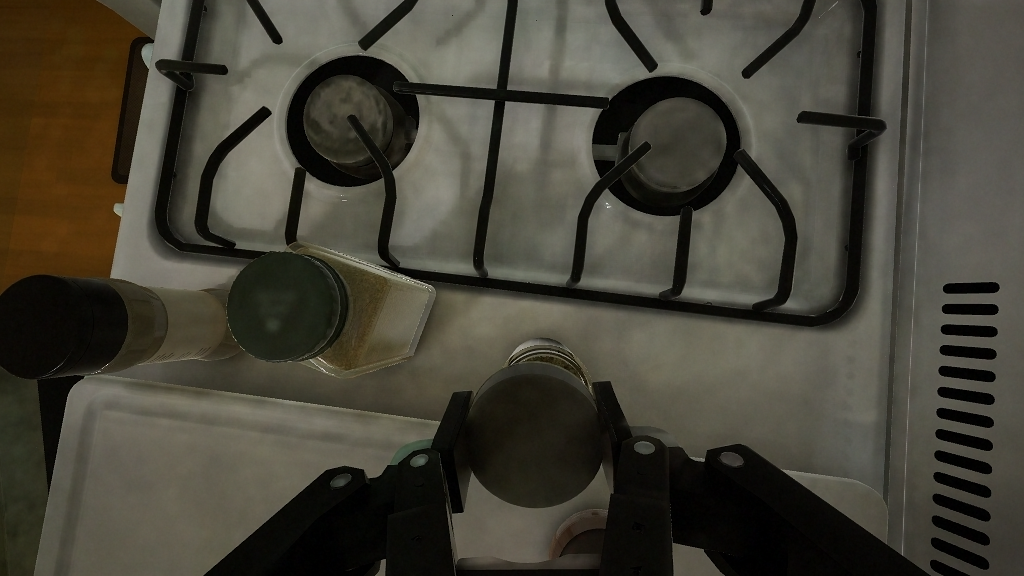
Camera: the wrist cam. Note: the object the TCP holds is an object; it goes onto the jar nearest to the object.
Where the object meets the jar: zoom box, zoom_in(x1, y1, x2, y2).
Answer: zoom_in(350, 280, 610, 540)
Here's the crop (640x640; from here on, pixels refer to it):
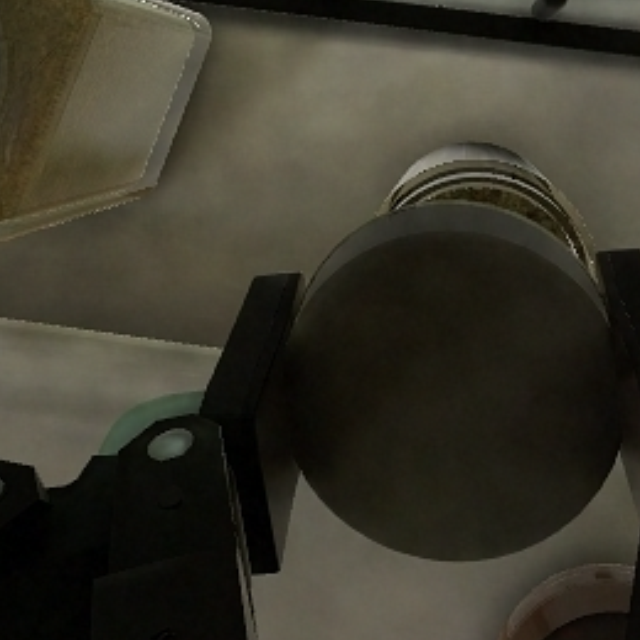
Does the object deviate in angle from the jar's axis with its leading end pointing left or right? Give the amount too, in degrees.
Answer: 0°
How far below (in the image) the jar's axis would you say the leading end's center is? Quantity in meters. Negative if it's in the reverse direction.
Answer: 0.003
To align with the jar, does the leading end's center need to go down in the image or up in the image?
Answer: up
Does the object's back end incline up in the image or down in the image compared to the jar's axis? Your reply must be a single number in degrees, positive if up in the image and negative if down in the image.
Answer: -11
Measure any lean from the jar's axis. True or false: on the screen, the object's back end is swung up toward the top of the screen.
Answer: False
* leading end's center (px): (452, 355)
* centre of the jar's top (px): (478, 295)
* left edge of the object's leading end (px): (293, 352)
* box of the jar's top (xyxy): [362, 178, 596, 416]
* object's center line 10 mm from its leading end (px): (451, 389)
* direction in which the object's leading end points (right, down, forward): [0.07, -0.11, 0.99]
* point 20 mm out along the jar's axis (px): (481, 323)
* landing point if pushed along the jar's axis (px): (454, 316)
